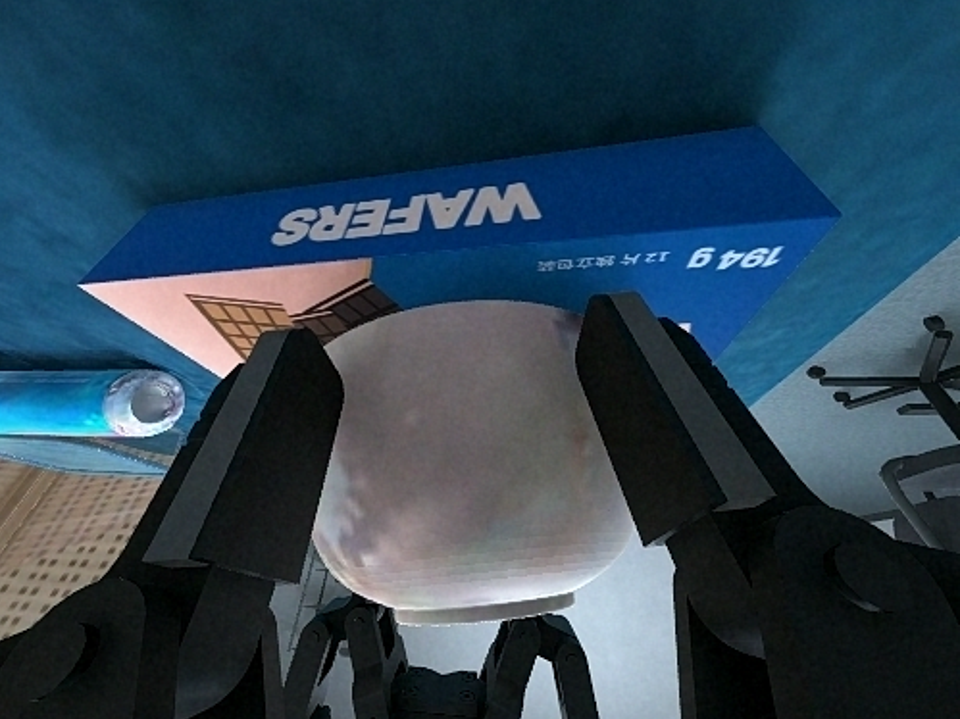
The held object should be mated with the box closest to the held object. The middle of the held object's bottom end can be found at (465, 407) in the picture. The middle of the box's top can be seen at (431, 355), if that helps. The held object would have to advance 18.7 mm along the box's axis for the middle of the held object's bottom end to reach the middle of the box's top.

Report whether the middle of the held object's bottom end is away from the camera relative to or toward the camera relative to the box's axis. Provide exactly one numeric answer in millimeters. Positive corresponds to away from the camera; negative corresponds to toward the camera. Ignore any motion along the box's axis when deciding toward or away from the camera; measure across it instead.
4.8
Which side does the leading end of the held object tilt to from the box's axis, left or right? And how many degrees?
Left, 8°
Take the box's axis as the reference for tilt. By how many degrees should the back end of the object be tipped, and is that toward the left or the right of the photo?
8°, toward the left.
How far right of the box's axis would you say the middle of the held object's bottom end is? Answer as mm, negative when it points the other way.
15.2
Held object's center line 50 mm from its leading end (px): (479, 563)
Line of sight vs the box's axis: 57°
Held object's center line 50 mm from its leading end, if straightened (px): (455, 564)
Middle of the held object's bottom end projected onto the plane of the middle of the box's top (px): (468, 365)
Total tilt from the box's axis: 8°
